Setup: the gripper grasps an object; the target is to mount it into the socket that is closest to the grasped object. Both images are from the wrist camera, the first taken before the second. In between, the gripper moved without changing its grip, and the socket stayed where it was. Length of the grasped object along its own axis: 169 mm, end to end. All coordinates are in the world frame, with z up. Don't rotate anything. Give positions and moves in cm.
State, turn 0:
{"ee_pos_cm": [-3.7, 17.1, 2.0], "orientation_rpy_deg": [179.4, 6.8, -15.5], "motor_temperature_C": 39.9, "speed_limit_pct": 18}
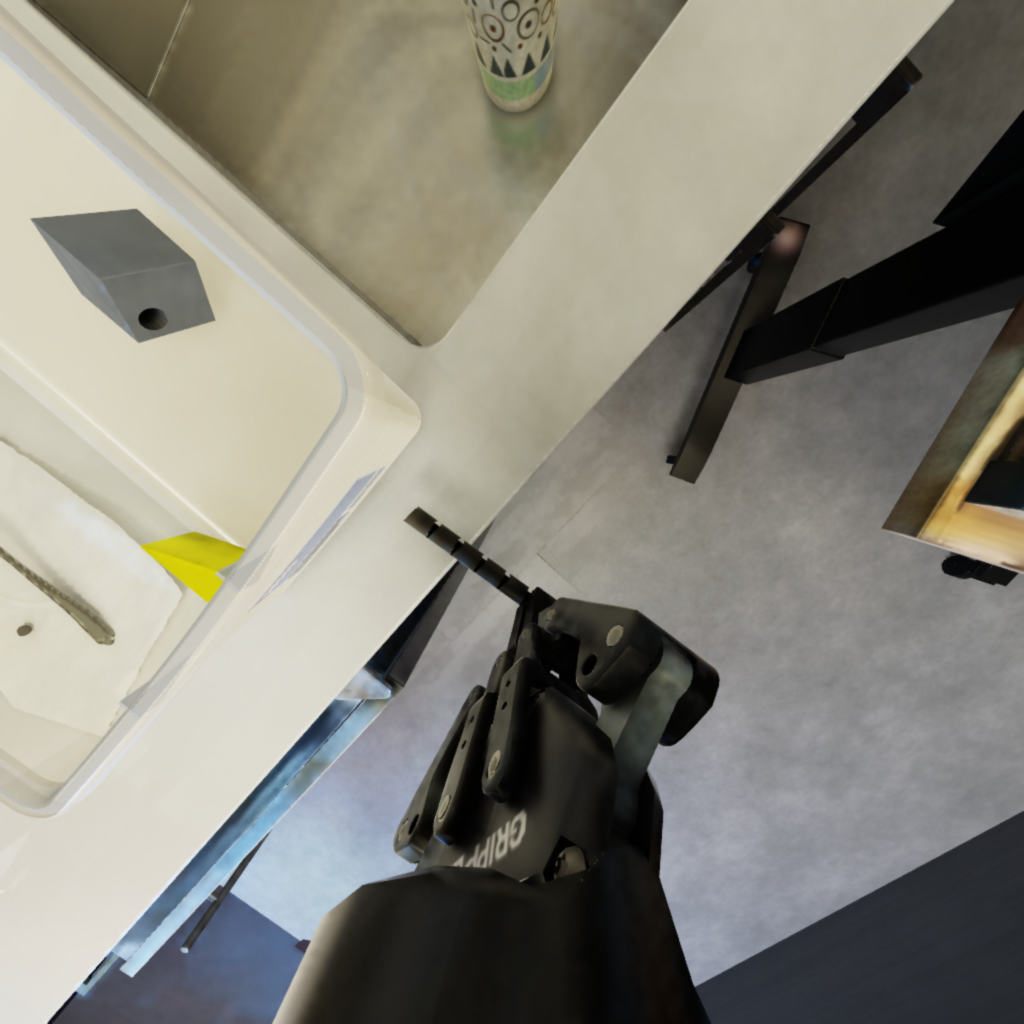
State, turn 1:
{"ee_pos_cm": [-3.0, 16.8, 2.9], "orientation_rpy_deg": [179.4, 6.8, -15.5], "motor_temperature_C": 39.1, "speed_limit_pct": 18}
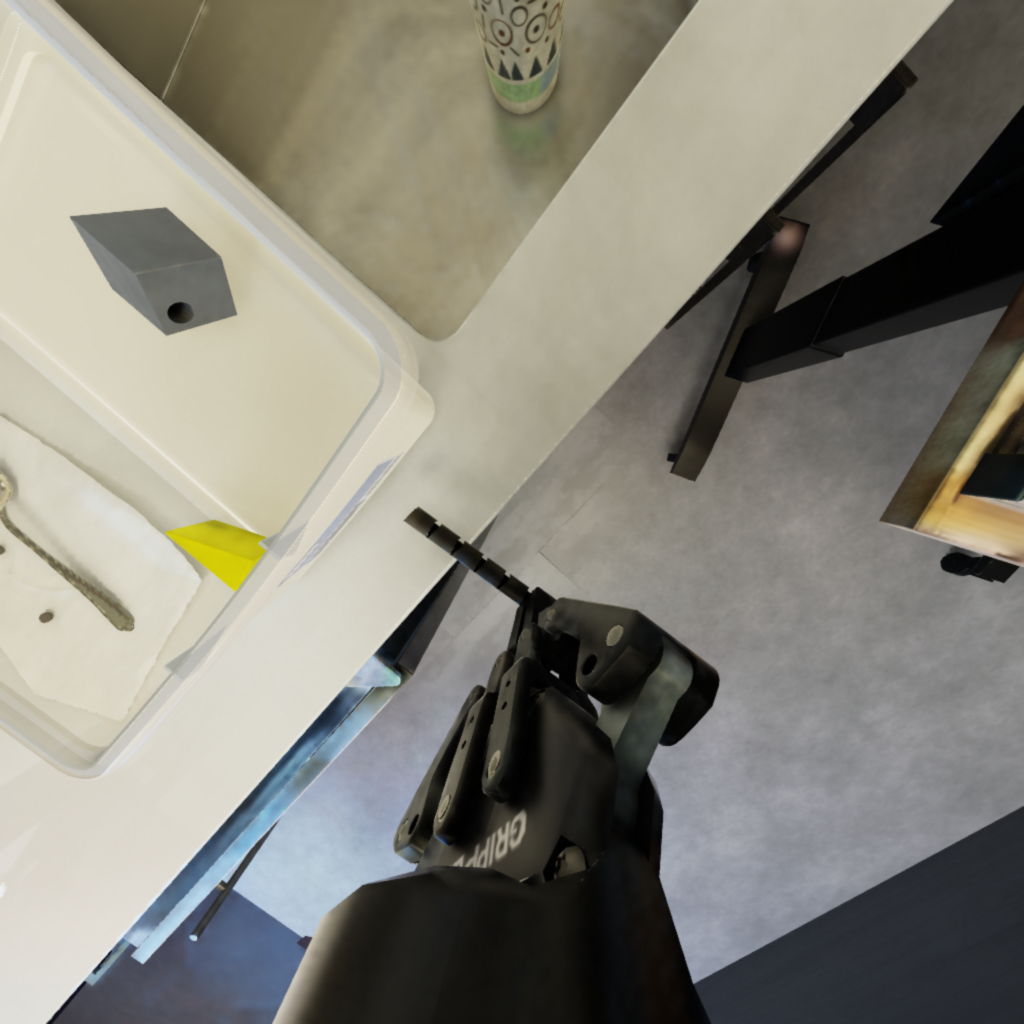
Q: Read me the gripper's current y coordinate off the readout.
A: 16.8
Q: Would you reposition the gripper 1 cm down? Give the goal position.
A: [-3.0, 16.8, 1.9]
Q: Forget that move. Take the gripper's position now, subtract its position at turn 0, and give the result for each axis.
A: [0.7, -0.3, 0.9]
